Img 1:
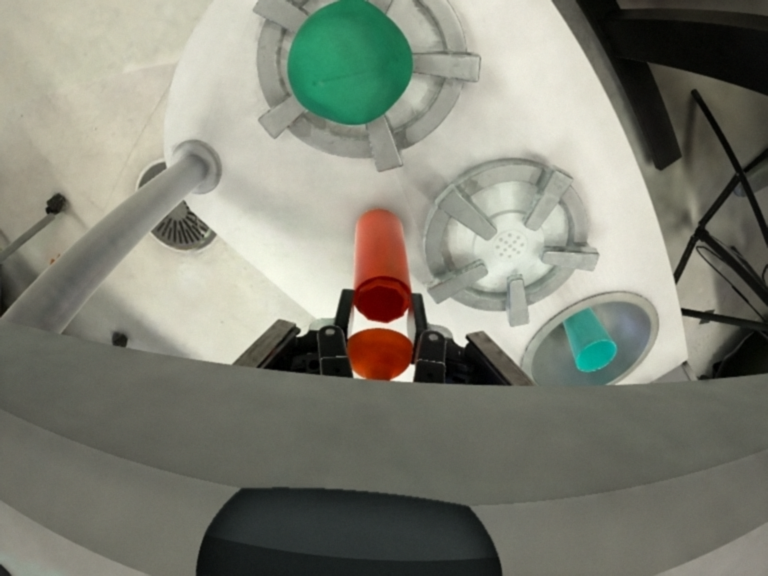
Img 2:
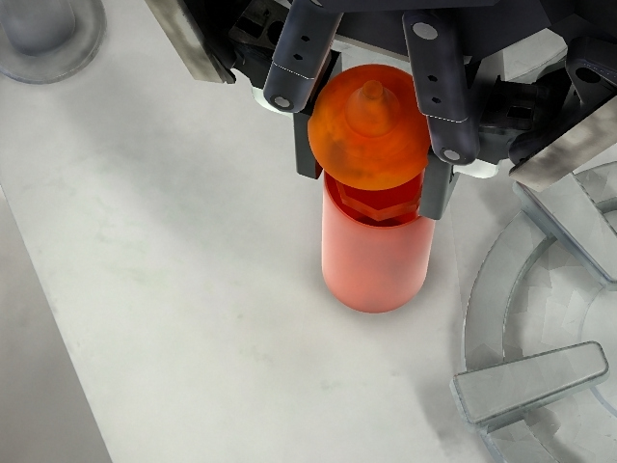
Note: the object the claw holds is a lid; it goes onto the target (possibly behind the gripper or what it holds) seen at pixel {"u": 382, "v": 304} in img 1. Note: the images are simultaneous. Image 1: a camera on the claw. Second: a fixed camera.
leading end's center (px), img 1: (379, 350)
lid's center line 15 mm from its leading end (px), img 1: (377, 374)
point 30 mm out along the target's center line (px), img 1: (380, 342)
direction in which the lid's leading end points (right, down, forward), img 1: [0.03, -0.66, 0.75]
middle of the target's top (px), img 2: (382, 166)
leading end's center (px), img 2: (374, 128)
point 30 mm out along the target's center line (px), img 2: (379, 122)
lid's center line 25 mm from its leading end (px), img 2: (368, 93)
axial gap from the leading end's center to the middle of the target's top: 32.8 mm
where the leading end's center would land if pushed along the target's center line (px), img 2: (378, 176)
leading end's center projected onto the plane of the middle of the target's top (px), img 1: (381, 308)
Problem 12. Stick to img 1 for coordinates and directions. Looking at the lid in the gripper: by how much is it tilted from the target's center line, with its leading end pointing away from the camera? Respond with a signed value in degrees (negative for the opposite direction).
-4
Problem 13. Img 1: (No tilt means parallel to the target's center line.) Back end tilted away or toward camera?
away
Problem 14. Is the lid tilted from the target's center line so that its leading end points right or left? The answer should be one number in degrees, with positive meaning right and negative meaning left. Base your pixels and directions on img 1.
0
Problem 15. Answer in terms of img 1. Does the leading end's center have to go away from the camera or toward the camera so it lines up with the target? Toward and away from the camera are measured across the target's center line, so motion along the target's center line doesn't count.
toward
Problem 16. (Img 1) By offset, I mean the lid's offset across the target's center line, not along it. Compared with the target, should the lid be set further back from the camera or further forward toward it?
Further forward
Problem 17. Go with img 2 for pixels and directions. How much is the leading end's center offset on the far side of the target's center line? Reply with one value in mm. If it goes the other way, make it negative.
-2.8
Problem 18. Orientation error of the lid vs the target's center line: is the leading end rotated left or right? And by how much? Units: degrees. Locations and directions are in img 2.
right, 1 degree
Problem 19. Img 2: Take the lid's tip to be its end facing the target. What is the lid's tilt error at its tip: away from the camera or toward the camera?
The tip is off by 4° away from the camera.
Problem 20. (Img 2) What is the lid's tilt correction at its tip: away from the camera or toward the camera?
The tip needs 4° toward the camera.
